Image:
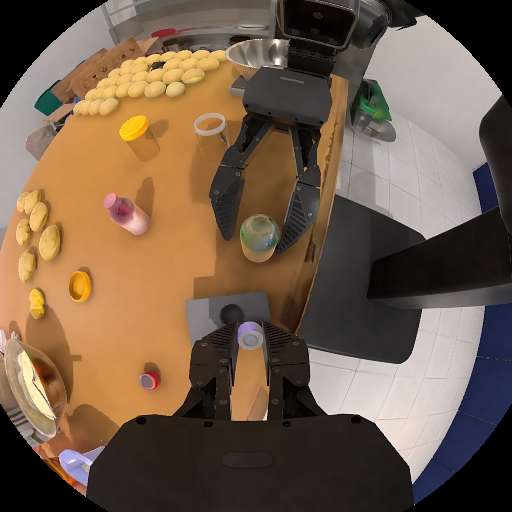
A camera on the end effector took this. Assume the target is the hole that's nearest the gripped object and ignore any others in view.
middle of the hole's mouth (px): (231, 315)
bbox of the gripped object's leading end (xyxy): [238, 321, 262, 341]
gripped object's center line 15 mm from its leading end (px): (250, 340)
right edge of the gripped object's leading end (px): (262, 331)
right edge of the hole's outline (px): (243, 315)
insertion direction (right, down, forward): [-0.02, 0.22, 0.98]
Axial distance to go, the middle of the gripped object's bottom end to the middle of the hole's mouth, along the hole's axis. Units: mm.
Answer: Unclear when looking along the axis: probably 0 to 9 mm. A look from the side would settle it.
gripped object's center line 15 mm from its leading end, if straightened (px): (249, 333)
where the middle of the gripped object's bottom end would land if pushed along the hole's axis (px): (250, 330)
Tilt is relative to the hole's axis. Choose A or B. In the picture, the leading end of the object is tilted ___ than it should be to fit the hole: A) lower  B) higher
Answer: B
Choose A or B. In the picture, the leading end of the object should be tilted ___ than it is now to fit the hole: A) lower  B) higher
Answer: A
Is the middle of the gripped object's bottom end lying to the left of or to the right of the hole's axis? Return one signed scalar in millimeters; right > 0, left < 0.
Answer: 18.3
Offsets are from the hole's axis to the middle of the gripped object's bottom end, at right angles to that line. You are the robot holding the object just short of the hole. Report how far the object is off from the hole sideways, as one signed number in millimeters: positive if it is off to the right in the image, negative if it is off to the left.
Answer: +18.3 mm
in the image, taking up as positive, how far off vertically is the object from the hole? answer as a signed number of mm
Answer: -14.6 mm
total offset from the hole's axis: 23.4 mm
